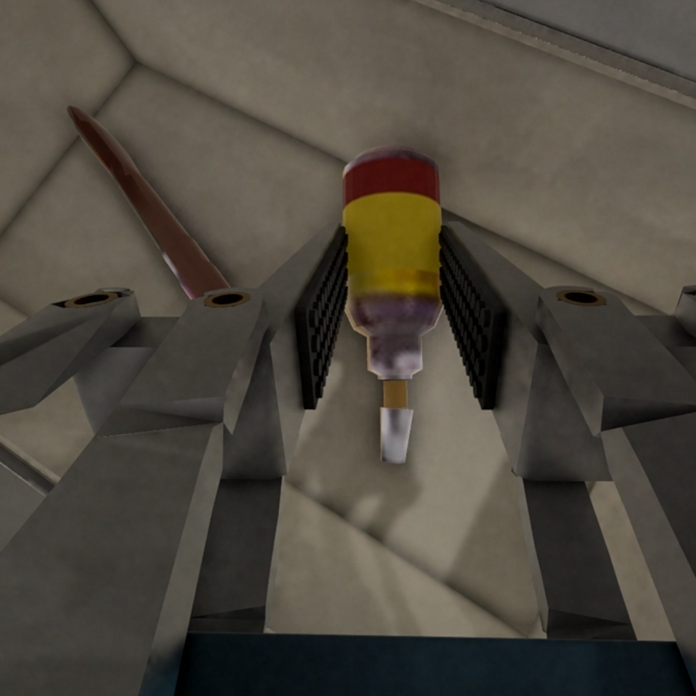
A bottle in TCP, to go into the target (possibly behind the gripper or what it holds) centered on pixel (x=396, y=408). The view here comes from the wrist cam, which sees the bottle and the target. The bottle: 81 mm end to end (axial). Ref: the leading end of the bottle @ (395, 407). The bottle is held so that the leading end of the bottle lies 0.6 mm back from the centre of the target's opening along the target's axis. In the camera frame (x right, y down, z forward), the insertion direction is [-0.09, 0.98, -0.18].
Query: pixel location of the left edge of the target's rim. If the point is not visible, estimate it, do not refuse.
(383, 407)
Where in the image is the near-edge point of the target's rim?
(396, 409)
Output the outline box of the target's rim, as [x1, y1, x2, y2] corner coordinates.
[383, 407, 410, 409]
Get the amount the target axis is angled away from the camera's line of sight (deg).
88.7°
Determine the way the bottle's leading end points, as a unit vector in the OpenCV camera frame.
[0.02, 0.99, -0.12]
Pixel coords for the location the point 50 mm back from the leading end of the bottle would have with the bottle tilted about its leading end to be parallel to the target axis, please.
(407, 256)
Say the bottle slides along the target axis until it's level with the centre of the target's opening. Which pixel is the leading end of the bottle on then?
(395, 408)
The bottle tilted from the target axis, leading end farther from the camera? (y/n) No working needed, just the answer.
Yes
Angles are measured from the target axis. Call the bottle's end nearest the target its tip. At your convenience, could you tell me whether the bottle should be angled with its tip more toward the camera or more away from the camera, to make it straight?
Toward
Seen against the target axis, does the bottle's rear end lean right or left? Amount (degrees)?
Left, 5.7°
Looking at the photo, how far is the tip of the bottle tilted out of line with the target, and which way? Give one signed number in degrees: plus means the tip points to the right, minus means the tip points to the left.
5.7°
